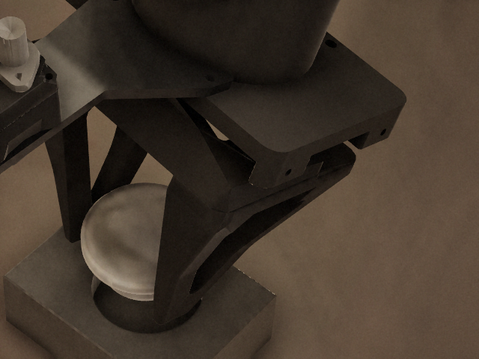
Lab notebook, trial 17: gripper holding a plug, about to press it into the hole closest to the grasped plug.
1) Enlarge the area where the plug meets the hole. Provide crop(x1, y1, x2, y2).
crop(70, 119, 310, 359)
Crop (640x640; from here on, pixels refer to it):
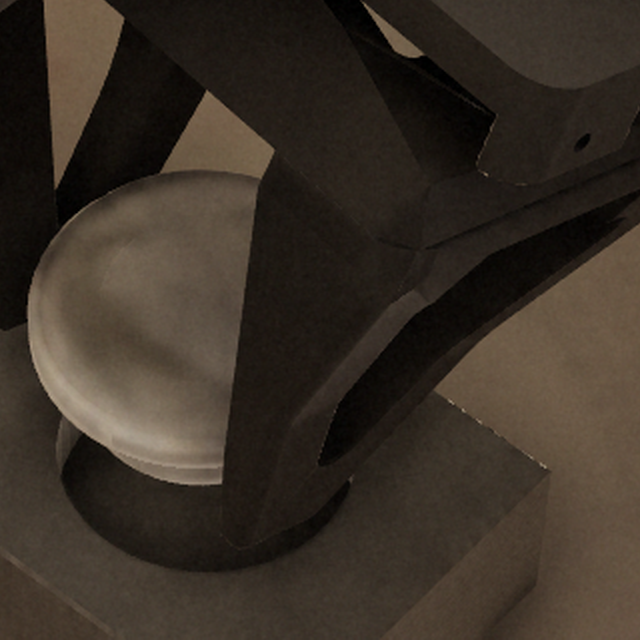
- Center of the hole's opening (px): (206, 448)
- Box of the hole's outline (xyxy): [56, 330, 356, 572]

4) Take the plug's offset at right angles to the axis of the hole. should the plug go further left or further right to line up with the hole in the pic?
further right

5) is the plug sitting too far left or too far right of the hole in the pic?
too far left
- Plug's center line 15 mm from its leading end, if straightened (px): (205, 308)
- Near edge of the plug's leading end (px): (199, 487)

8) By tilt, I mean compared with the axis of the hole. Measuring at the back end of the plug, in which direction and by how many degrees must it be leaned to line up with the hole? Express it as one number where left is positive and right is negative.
-2.3°

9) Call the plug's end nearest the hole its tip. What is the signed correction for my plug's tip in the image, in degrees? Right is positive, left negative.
-2.3°
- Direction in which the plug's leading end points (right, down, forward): [-0.02, 0.59, 0.81]

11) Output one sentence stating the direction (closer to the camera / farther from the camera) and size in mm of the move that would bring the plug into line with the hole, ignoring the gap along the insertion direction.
Move it 3 mm closer to the camera.
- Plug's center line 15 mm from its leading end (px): (200, 314)
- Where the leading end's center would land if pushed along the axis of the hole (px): (201, 428)
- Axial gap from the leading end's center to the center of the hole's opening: 10 mm

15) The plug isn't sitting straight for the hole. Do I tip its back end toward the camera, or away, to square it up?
Away
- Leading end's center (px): (202, 382)
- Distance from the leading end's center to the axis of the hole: 3 mm
